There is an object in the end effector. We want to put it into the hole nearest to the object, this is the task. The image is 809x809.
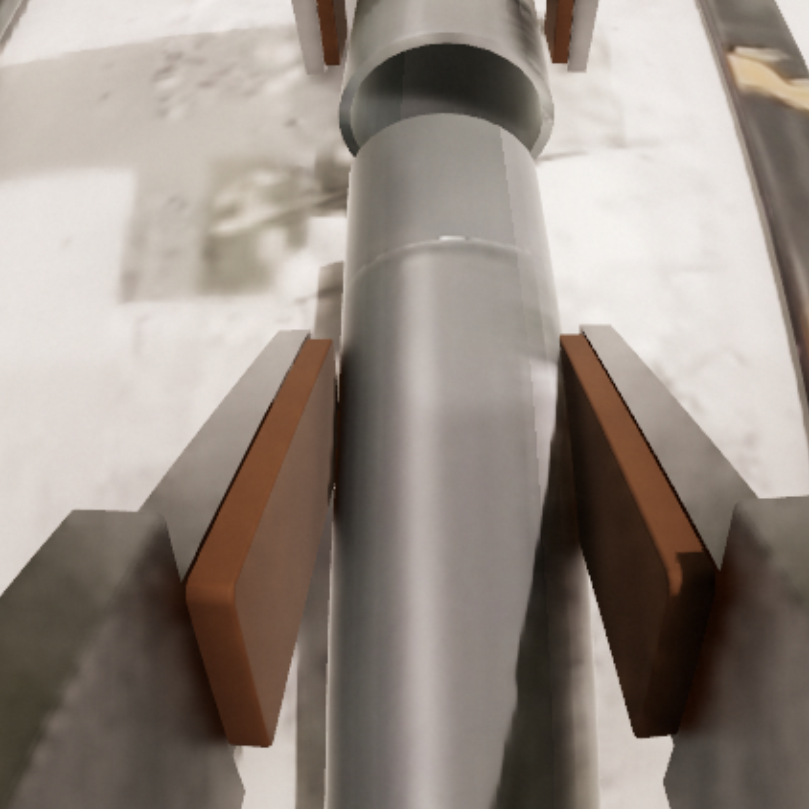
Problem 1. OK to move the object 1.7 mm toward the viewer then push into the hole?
Yes. It's already straight, so go ahead.
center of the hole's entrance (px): [446, 119]
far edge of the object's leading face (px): [444, 244]
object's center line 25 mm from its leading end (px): [445, 330]
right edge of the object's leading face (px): [537, 184]
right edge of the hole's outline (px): [542, 120]
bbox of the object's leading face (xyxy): [349, 112, 537, 244]
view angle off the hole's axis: 40.2°
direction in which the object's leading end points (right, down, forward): [-0.01, -0.88, 0.47]
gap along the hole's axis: 12.4 mm
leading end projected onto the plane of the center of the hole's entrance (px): [443, 128]
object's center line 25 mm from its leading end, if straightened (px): [444, 330]
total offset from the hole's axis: 1.8 mm
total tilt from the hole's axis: 0.4°
